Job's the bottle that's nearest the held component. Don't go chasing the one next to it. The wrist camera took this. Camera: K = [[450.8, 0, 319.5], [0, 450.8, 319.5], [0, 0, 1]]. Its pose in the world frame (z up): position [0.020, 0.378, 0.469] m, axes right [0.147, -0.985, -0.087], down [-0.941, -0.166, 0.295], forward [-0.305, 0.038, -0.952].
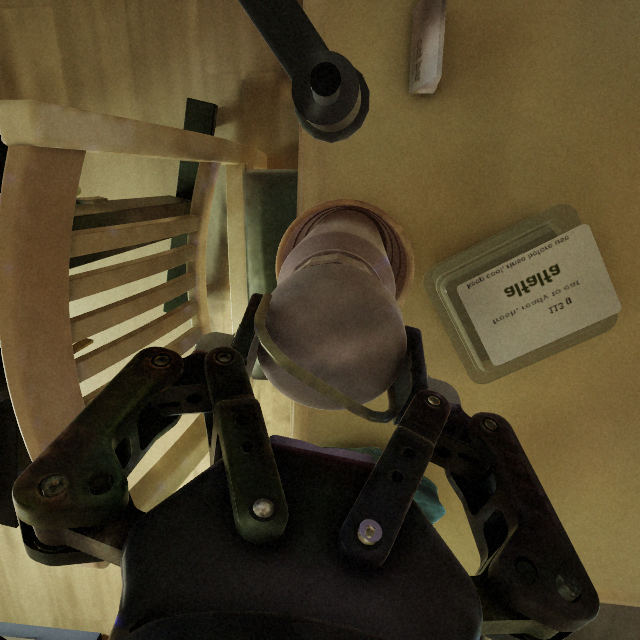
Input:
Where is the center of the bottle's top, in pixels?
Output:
(331, 311)
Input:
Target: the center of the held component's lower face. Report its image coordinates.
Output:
(331, 329)
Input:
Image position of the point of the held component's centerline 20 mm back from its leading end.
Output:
(330, 354)
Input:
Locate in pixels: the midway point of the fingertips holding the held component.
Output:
(333, 321)
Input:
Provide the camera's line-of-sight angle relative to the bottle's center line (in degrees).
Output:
16
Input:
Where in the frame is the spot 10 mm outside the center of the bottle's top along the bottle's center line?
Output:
(329, 316)
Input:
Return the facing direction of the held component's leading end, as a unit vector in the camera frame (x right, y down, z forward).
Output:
[0.06, -0.45, 0.89]
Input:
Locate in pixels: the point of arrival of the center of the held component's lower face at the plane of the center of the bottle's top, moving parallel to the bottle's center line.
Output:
(336, 306)
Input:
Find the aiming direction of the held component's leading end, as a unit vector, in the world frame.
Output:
[0.16, 0.05, -0.99]
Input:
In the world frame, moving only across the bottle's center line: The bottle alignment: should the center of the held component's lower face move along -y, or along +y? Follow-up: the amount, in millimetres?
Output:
2.2 mm +y
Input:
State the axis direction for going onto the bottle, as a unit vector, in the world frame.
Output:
[0.00, 0.00, -1.00]
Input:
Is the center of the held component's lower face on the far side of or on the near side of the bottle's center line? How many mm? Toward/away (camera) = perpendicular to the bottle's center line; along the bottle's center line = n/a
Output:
3.1 mm to the near side
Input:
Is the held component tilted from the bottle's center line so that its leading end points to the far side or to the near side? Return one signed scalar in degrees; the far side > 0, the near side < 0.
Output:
-9
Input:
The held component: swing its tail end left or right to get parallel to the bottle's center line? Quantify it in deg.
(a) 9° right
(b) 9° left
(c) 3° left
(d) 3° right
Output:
c
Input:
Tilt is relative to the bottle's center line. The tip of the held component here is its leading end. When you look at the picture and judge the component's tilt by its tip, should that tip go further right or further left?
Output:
The tip should go further right.
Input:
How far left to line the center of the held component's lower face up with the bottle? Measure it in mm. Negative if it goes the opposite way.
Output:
2.1
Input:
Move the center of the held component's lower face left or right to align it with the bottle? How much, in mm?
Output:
2.1 mm left
